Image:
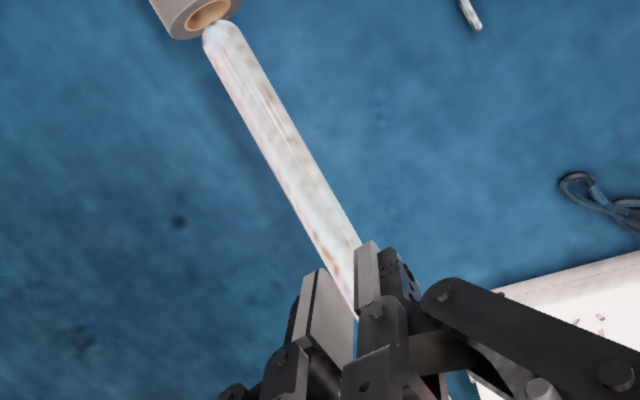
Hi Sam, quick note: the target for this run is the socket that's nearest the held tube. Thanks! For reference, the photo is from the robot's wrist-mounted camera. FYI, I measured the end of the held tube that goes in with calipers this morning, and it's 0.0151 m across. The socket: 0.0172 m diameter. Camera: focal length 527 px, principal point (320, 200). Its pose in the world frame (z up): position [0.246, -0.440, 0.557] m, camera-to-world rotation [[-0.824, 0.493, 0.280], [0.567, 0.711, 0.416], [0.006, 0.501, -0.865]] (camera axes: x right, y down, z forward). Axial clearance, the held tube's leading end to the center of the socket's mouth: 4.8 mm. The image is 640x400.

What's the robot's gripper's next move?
Swing the held tube's tail end 4 degrees farther from the camera, pivoting on its leading end. Move the held tube 2.8 mm farther from the camera. Then slide it straight in.
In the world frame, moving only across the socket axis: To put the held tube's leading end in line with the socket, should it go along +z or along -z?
-z
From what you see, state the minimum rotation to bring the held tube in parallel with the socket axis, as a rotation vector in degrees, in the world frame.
[-5, 0, 0]
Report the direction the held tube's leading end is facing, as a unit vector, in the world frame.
[0.00, -0.87, -0.49]
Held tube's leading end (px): (212, 24)
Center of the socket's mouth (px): (207, 15)
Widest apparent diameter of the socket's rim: 46 px
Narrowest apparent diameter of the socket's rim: 18 px
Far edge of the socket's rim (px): (212, 22)
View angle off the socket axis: 69 degrees
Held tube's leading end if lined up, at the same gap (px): (214, 26)
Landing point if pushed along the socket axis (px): (206, 12)
